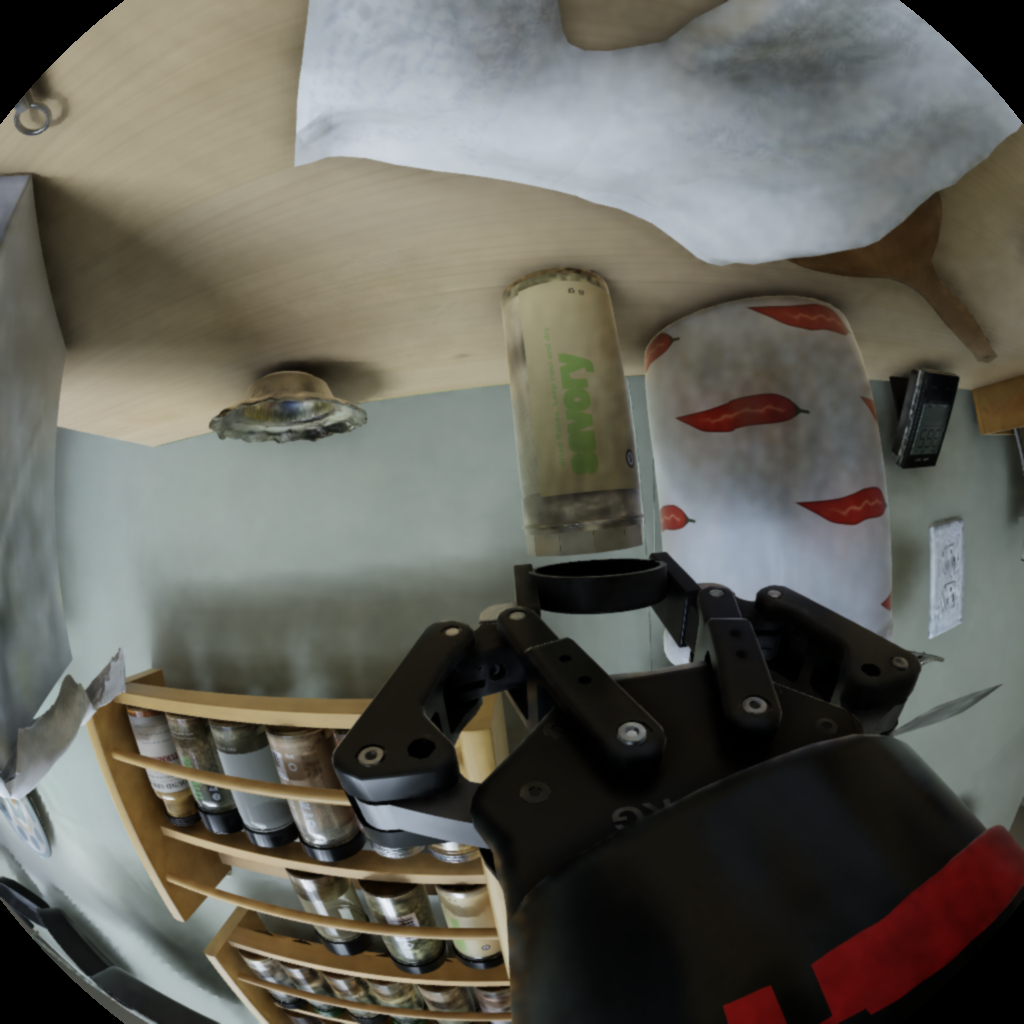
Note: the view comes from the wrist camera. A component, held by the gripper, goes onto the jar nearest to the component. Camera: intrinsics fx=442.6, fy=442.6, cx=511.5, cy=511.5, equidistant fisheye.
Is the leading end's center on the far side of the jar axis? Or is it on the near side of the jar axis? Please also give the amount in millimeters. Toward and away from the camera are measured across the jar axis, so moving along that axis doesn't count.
Unclear from this view: somewhere between 21.0 mm to the near side and 1.0 mm to the near side. A closer look or another angle would help.
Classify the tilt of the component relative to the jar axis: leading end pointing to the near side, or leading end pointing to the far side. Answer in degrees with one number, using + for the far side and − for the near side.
-0.2
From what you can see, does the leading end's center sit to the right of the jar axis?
Yes
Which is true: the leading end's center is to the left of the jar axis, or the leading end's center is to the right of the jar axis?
Right
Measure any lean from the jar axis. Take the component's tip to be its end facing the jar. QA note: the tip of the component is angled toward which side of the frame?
Right
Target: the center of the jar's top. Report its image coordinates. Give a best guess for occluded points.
[585, 548]
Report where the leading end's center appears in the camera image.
[597, 566]
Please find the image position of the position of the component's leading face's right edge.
[665, 562]
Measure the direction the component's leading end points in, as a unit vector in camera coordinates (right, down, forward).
[-0.06, -1.00, 0.01]
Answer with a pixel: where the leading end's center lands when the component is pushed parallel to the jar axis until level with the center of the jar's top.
[595, 549]
